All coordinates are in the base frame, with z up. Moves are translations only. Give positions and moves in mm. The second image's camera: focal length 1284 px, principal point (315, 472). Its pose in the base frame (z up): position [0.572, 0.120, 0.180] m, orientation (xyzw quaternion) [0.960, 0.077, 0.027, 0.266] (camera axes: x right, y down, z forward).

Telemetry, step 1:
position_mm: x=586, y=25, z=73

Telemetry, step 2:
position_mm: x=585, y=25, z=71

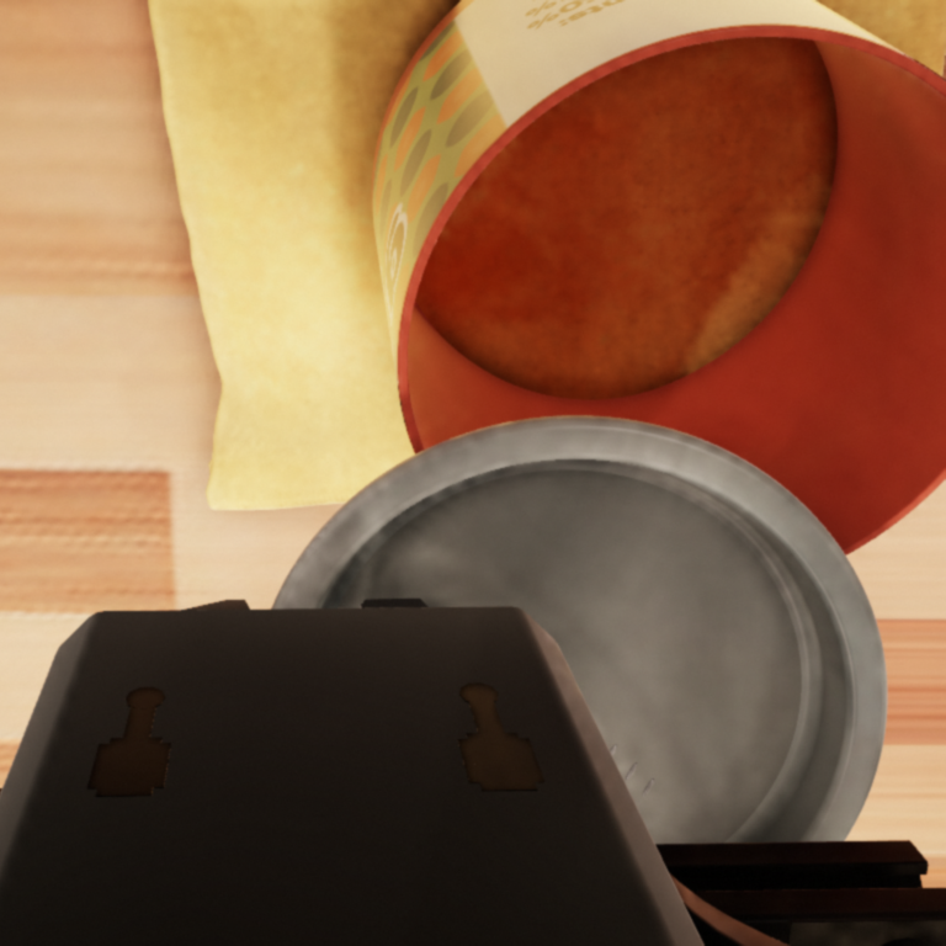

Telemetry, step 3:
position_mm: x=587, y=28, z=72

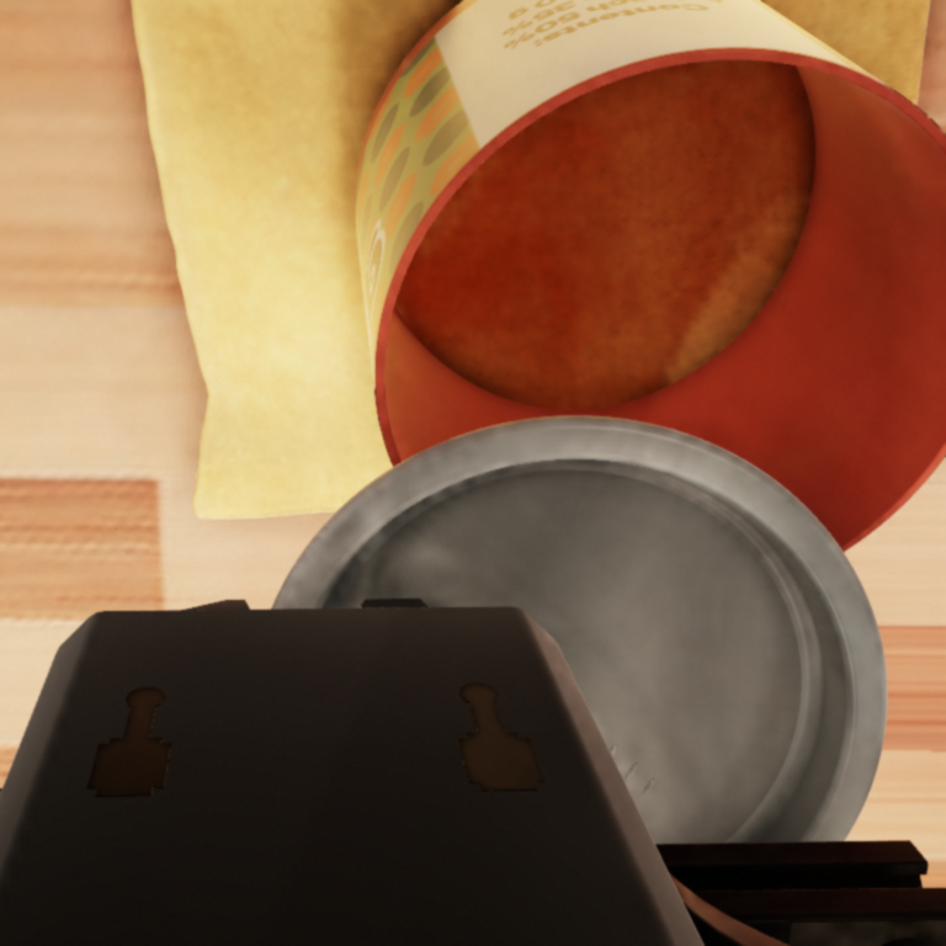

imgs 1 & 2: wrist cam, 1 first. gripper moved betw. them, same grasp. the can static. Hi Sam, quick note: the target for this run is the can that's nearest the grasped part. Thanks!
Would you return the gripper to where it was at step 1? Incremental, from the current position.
x=-1, y=-3, z=1

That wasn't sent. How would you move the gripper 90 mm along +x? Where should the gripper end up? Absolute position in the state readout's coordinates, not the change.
x=677, y=28, z=72
